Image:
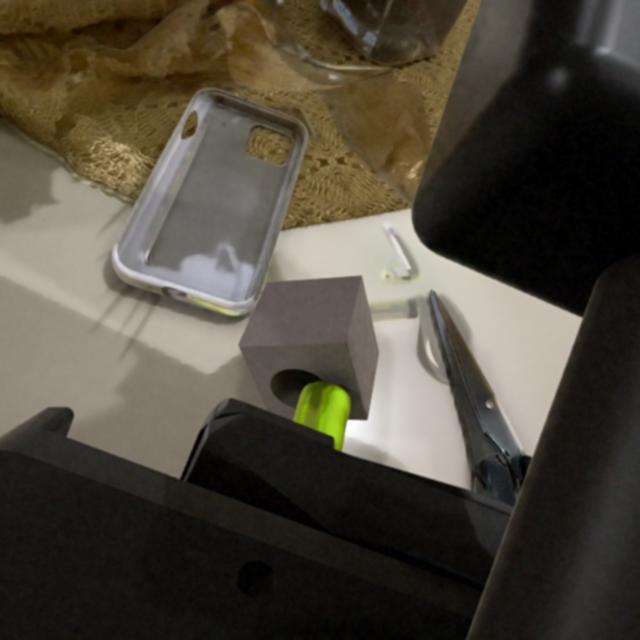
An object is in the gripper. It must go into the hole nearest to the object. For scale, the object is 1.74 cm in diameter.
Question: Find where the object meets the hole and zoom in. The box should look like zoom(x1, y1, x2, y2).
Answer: zoom(250, 280, 450, 480)
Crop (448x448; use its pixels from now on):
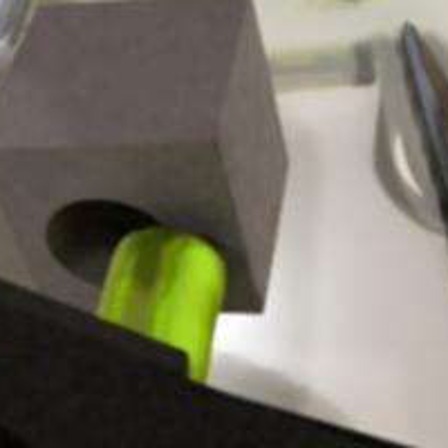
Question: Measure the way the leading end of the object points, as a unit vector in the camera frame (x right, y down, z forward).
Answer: [0.19, -0.65, 0.74]
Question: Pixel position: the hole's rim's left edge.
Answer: (45, 228)
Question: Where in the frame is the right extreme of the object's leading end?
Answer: (225, 276)
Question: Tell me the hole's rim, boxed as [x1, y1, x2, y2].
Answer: [45, 198, 179, 291]
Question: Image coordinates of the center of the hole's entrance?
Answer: (111, 246)
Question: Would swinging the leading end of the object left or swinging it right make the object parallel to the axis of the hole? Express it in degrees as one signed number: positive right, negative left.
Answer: 0
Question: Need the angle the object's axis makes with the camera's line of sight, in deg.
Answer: 50
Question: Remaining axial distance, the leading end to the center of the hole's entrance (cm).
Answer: 0.32 cm
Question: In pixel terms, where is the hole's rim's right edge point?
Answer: (178, 265)
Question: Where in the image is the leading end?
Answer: (171, 261)
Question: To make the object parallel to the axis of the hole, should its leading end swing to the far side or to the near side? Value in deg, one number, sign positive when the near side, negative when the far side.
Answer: 1
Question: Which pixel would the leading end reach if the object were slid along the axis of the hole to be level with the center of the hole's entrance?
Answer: (175, 246)
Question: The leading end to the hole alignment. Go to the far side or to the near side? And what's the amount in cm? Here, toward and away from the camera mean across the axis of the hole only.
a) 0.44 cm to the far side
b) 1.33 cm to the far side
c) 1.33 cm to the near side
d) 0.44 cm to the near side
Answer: a
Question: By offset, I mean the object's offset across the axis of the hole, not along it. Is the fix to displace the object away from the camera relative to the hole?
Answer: Yes
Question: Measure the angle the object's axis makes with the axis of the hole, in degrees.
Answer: 1
